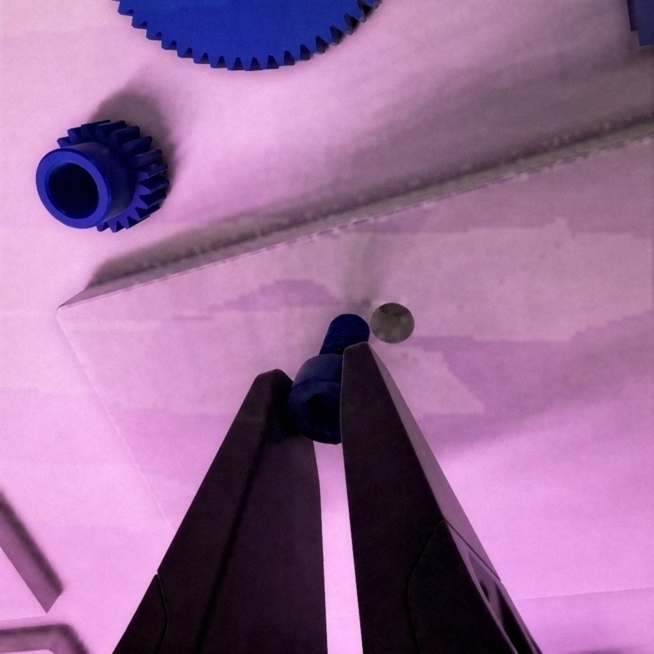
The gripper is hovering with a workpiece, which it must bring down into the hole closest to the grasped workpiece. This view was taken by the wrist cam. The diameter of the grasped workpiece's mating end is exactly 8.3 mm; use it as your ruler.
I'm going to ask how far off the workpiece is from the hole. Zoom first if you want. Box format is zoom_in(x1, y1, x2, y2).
zoom_in(220, 270, 430, 480)
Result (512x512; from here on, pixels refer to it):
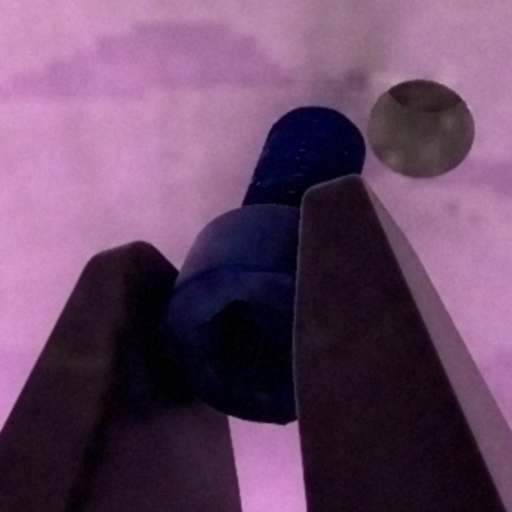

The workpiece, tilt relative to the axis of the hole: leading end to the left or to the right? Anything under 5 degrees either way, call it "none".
none

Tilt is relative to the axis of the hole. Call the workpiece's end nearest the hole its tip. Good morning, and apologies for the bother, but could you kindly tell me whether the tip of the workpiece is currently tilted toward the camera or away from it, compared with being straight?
Toward

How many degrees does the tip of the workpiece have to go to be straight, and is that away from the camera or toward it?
2.4°, away from the camera

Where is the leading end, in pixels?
[316, 148]

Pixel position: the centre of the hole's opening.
[420, 130]

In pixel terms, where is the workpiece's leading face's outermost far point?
[308, 190]

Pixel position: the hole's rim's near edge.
[431, 82]

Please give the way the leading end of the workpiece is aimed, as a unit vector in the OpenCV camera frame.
[0.19, -0.45, 0.87]

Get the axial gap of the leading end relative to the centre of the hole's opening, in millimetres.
5

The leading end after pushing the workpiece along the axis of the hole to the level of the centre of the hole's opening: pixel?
[324, 121]
